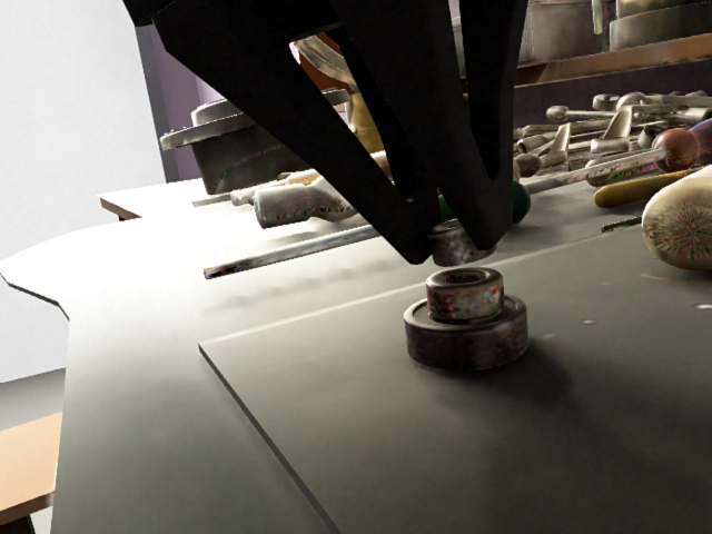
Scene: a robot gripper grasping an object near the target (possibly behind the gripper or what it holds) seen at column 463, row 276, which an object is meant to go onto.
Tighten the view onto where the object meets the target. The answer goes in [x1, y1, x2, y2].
[400, 180, 570, 350]
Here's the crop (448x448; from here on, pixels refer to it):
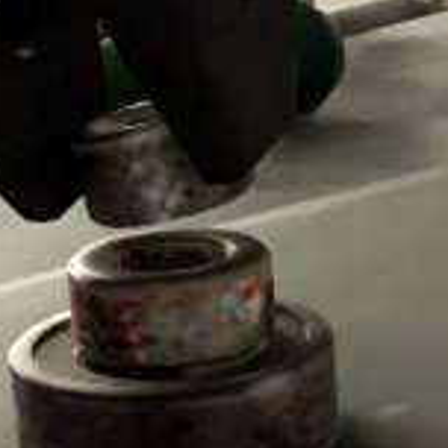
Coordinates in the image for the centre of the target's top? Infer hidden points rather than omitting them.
(166, 252)
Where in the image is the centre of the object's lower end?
(173, 203)
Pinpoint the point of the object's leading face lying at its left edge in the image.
(89, 224)
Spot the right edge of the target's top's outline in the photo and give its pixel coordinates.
(271, 244)
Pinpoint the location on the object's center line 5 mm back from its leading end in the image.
(160, 153)
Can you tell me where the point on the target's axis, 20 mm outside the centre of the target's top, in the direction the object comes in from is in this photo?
(148, 41)
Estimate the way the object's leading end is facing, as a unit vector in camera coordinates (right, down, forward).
[0.28, 0.95, 0.17]
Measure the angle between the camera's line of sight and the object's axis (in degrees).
78°
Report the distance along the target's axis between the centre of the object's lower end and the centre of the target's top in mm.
4 mm
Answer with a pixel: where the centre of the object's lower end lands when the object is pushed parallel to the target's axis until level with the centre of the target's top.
(176, 246)
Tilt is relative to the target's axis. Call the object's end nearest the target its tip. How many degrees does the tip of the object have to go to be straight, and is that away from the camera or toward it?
2°, away from the camera
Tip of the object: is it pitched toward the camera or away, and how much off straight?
Toward, 2°
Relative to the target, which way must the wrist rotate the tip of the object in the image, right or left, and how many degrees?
Left, 9 degrees
